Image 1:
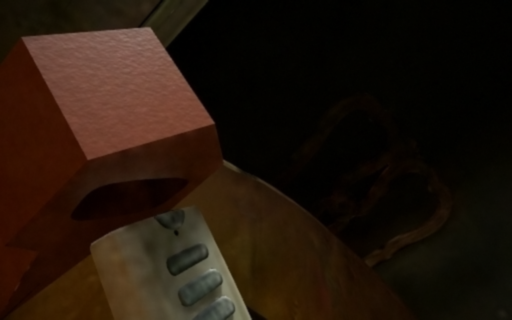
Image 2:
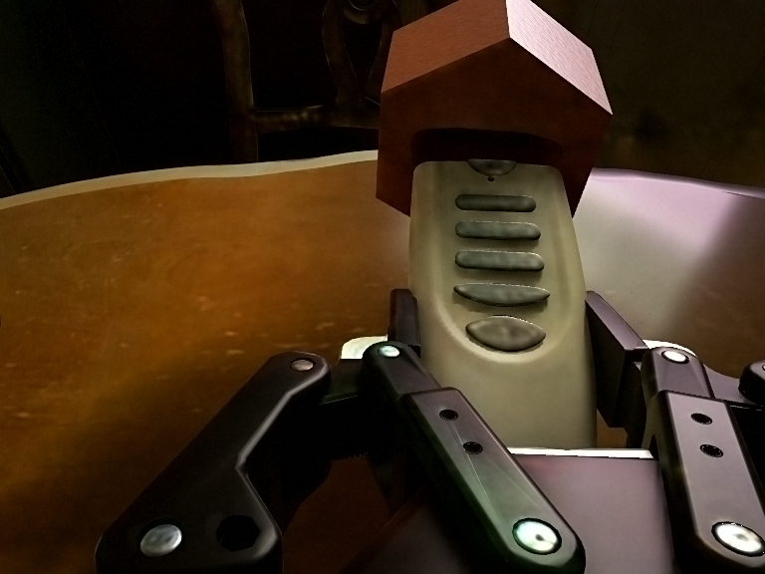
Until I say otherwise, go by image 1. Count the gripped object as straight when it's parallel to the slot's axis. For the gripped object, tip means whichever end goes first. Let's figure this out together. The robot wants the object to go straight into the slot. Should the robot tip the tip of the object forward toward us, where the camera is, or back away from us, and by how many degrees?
Back away from us, 11 degrees.
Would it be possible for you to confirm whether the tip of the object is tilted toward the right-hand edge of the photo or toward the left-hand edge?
It is tilted toward the right-hand edge.
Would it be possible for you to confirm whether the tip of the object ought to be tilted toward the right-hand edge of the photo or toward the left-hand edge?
It ought to be tilted toward the left-hand edge.
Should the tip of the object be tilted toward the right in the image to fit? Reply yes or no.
no
